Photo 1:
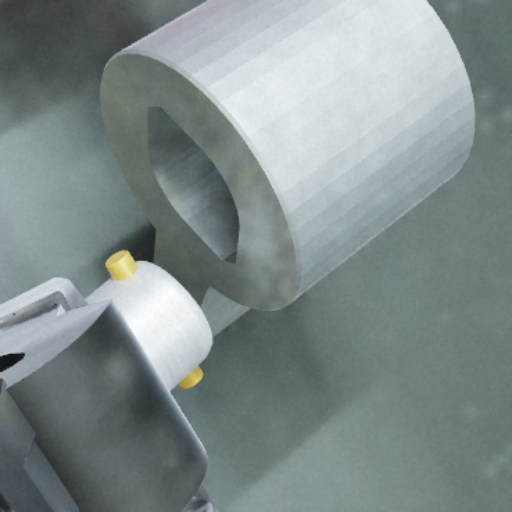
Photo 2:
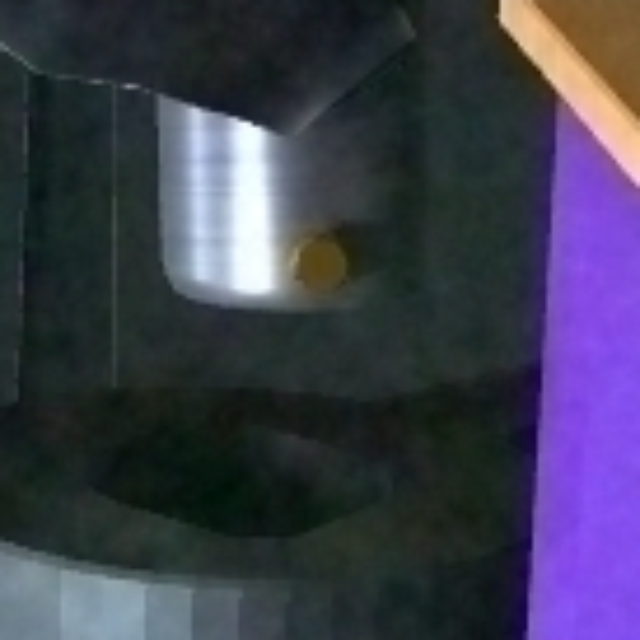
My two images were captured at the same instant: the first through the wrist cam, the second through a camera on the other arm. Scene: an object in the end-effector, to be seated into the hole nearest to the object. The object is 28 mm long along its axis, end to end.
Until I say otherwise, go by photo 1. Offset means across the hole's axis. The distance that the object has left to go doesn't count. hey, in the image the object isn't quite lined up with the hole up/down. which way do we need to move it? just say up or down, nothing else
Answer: up
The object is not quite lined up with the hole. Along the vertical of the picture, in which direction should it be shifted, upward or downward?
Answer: Upward
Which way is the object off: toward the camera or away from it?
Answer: Away from the camera, 12 mm.
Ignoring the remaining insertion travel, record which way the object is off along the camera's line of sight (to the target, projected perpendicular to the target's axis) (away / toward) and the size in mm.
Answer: Away, 12 mm
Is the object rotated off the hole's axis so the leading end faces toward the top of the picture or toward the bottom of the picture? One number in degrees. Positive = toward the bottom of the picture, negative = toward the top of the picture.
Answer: -5
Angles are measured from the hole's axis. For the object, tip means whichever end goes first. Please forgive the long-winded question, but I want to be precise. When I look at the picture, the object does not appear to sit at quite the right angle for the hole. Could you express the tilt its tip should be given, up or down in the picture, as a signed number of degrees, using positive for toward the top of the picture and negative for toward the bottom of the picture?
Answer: -5°
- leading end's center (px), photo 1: [173, 304]
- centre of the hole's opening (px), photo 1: [192, 186]
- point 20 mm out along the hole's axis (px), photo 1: [88, 256]
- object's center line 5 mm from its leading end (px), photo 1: [150, 324]
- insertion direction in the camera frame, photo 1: [0.73, -0.51, 0.45]
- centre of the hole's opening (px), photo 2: [237, 476]
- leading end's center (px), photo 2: [296, 289]
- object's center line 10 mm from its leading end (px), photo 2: [294, 152]
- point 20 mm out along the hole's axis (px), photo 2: [244, 195]
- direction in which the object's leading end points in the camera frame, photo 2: [-0.03, 0.93, 0.36]
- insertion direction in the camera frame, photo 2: [-0.08, 0.91, 0.41]
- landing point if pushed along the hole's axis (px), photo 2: [293, 408]
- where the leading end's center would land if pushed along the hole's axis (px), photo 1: [215, 273]
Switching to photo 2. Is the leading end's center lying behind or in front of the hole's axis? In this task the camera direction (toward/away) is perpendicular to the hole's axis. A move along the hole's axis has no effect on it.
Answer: behind
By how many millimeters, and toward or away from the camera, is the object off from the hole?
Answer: 18 mm away from the camera.
